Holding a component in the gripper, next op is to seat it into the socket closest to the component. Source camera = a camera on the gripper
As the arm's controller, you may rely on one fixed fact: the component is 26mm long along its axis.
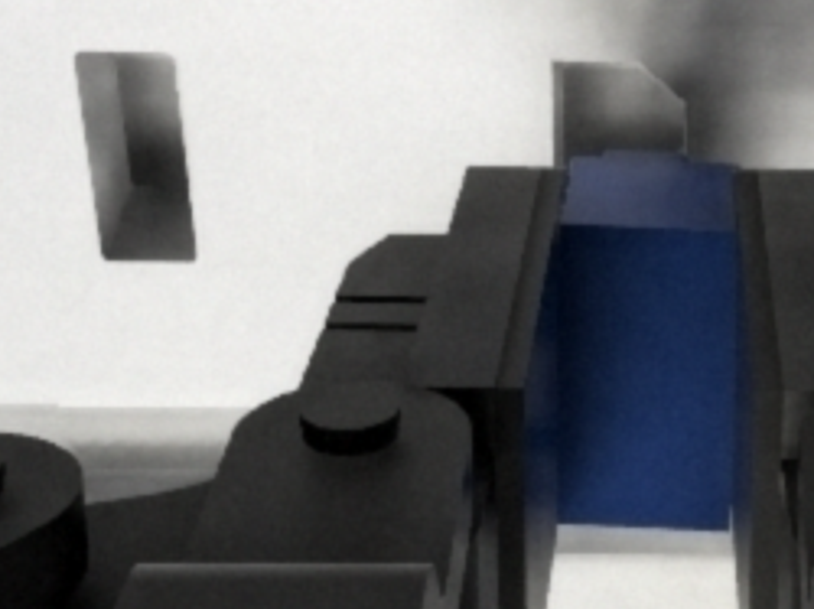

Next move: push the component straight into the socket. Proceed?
Not yet. Tilt the component's tail end 19° farther from the camera, pivoting on its leading end. Move the component 0.3 cm left and 0.5 cm closer to the camera. Then guide it straight in.
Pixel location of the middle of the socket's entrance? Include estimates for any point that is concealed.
[619, 164]
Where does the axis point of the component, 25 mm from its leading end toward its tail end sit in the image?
[646, 372]
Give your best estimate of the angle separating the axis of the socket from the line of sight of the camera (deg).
34°
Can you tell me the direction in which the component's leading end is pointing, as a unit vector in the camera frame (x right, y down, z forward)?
[0.00, -0.20, 0.98]
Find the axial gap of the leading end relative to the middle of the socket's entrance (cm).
0.4 cm
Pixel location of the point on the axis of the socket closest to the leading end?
[617, 197]
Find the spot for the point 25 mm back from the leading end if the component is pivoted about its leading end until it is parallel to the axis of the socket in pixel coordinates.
[644, 477]
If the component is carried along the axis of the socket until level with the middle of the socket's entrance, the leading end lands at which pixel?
[653, 221]
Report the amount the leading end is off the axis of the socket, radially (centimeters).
0.6 cm
